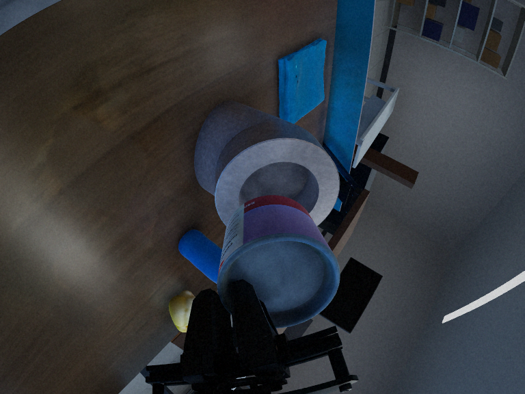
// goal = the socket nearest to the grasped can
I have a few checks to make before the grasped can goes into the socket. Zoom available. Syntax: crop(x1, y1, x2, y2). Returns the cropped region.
crop(150, 160, 380, 390)
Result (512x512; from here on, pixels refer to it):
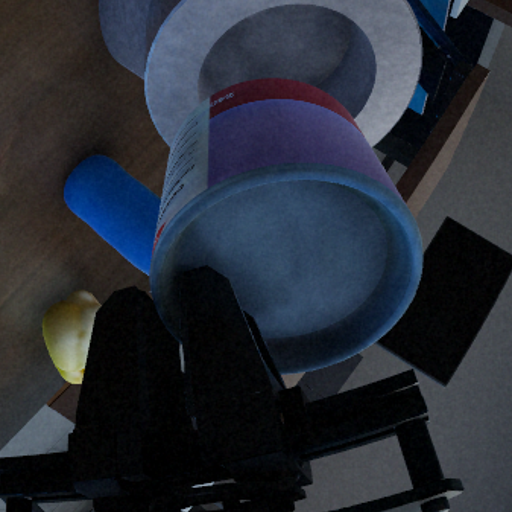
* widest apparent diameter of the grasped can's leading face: 197 px
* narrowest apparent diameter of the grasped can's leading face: 170 px
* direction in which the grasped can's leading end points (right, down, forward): [-0.07, -0.37, 0.93]
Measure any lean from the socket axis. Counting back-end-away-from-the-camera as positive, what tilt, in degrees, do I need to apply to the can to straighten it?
15 degrees
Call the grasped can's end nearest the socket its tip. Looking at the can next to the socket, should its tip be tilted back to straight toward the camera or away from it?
Its tip should be tilted back toward the camera.
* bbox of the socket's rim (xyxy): [198, 4, 376, 152]
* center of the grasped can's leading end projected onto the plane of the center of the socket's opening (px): [252, 102]
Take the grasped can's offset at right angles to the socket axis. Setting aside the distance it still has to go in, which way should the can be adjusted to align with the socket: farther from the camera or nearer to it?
Nearer
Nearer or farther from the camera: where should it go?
nearer
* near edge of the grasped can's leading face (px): [241, 81]
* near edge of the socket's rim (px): [270, 7]
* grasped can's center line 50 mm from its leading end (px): [287, 273]
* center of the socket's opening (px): [289, 85]
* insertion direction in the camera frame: [-0.14, -0.58, 0.80]
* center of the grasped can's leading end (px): [267, 170]
